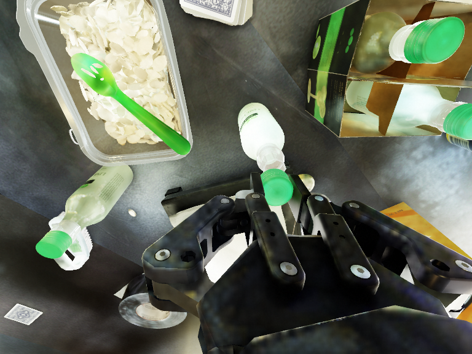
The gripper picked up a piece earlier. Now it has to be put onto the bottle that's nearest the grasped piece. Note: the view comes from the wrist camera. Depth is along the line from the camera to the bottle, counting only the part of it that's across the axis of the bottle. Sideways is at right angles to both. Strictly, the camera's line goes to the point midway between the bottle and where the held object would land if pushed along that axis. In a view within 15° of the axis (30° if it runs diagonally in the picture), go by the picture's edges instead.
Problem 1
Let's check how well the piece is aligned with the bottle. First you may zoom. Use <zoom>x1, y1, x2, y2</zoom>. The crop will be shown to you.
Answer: <zoom>210, 120, 310, 220</zoom>
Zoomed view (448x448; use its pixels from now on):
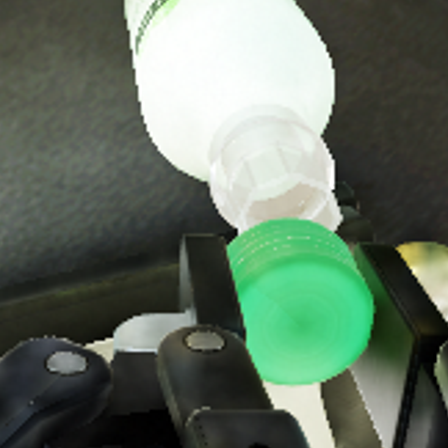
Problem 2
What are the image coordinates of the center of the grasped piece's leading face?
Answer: [282, 278]
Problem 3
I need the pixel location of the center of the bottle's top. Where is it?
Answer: [288, 220]
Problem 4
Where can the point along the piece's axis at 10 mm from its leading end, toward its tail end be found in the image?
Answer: [291, 303]
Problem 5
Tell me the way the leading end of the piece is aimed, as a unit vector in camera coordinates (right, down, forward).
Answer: [0.00, -0.41, 0.91]
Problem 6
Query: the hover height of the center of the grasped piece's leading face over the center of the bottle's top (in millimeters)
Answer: 11.8 mm
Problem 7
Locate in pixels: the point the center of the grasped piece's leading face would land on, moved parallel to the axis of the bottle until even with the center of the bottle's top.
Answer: [270, 246]
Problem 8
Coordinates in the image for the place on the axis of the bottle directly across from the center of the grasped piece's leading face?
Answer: [301, 251]
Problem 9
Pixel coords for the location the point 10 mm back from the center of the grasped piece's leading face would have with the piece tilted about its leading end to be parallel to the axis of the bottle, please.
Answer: [293, 309]
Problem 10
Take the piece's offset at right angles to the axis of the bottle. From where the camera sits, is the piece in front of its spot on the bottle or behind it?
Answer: behind
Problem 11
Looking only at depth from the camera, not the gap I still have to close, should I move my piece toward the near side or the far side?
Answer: Toward the near side.
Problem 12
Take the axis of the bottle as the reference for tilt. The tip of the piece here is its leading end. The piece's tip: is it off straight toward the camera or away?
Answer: Away, by 7°.
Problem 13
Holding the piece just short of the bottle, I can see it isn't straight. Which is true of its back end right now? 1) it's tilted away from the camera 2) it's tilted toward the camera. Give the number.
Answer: 2
